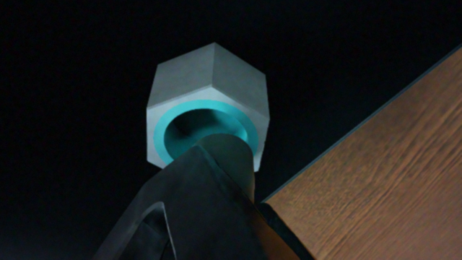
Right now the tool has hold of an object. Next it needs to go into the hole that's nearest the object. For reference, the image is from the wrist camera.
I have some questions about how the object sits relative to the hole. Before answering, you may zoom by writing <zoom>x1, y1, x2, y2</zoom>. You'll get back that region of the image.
<zoom>90, 10, 290, 210</zoom>
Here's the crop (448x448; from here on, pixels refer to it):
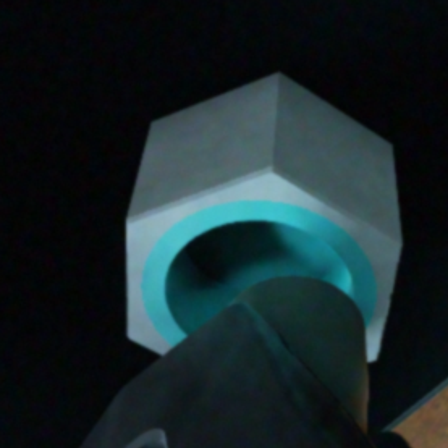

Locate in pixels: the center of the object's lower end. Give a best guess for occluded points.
[293, 330]

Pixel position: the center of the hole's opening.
[259, 295]

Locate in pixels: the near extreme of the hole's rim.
[262, 220]

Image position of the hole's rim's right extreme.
[353, 301]

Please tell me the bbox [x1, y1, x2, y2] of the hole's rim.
[164, 220, 353, 362]

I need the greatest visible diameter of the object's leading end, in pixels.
143 px

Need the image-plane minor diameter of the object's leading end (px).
112 px

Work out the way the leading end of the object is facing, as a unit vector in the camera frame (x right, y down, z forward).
[0.01, -0.57, 0.82]

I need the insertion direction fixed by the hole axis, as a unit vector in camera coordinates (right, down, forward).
[0.01, -0.64, 0.77]

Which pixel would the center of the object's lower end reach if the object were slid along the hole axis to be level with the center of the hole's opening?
[294, 297]

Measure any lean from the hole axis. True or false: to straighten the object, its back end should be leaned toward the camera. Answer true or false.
false

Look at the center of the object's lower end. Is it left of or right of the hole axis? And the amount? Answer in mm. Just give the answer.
right, 4 mm
